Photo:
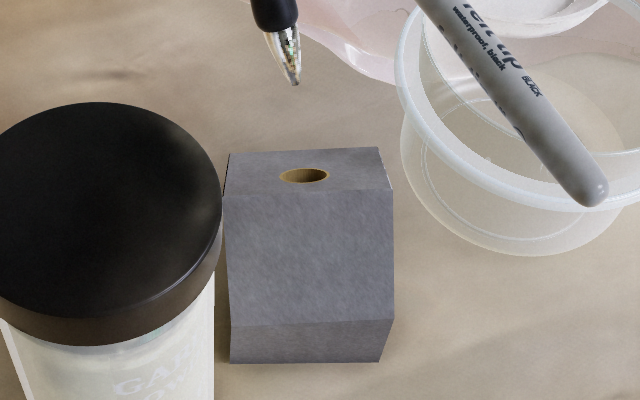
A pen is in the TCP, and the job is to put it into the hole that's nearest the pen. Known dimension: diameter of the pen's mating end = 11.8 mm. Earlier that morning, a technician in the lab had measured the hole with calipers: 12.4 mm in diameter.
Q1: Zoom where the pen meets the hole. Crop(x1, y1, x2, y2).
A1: crop(150, 0, 480, 330)
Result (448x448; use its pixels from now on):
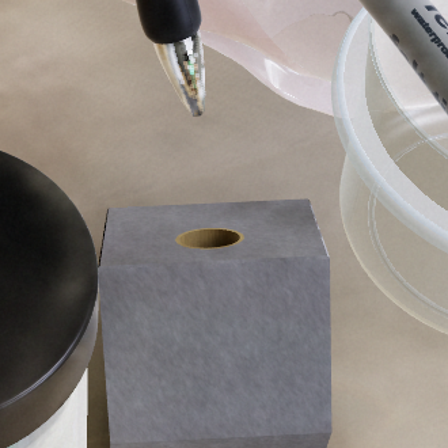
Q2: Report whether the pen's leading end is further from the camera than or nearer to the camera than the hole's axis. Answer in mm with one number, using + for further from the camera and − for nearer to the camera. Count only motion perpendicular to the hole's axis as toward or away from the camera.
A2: +3
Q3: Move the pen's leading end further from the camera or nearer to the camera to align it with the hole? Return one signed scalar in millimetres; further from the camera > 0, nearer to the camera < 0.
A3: -3
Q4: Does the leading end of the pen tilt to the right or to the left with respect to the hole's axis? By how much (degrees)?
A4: 12° right
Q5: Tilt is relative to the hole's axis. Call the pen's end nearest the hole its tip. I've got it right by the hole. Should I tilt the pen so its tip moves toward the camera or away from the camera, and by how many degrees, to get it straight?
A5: Tip toward the camera, 14°
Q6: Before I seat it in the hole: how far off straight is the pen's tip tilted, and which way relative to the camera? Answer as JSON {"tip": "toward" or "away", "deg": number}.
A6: {"tip": "away", "deg": 14}
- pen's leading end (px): (197, 113)
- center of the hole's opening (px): (209, 238)
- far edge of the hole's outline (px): (209, 229)
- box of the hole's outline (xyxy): [179, 229, 239, 247]
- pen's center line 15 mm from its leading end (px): (179, 46)
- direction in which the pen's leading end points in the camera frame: [0.23, 0.81, 0.54]
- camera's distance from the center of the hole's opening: 27.4 cm
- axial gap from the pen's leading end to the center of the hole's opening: 25 mm
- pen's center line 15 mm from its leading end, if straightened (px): (194, 39)
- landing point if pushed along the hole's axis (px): (203, 234)
